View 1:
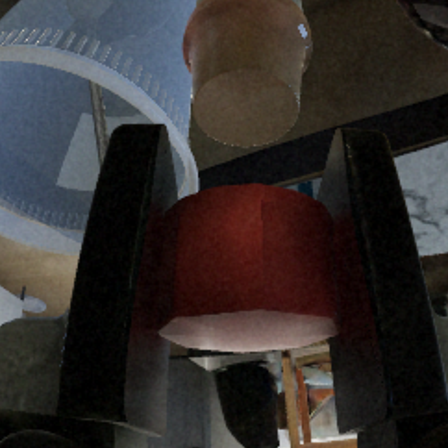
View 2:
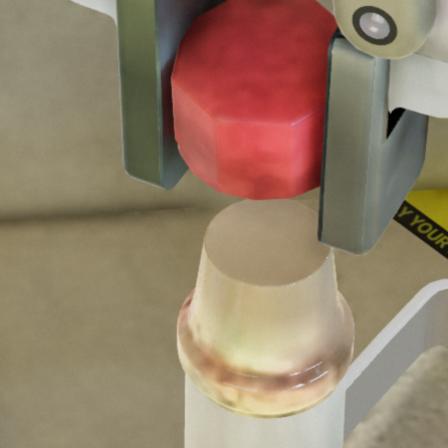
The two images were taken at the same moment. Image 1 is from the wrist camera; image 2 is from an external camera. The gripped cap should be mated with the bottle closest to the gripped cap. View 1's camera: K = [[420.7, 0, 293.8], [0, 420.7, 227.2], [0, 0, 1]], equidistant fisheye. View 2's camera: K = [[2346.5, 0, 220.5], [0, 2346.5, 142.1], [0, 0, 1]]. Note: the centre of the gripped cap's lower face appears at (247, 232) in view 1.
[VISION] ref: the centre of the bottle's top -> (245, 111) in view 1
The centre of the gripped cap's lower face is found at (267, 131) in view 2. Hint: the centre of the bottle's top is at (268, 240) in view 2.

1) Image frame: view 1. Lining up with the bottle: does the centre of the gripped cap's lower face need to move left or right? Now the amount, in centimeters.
left, 0.03 cm
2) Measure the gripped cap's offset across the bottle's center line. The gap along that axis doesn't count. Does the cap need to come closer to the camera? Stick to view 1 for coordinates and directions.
Yes.
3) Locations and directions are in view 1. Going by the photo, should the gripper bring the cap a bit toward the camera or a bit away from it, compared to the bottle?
A bit toward the camera, 1.8 mm.
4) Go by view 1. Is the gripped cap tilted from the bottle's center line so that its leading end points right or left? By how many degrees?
0°
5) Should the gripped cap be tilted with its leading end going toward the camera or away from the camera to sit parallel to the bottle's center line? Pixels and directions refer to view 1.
away
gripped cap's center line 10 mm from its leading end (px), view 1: (248, 300)
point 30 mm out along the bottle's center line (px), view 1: (244, 273)
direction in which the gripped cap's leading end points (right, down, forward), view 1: [-0.06, -0.89, 0.45]
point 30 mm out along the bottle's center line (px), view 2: (271, 82)
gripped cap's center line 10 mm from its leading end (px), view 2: (266, 79)
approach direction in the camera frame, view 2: [0.00, 0.73, 0.68]
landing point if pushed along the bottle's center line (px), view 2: (265, 249)
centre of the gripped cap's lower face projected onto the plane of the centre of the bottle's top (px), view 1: (247, 119)
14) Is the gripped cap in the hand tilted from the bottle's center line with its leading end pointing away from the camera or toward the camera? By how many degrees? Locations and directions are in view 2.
away, 5°
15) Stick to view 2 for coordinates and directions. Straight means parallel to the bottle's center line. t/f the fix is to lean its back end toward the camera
false
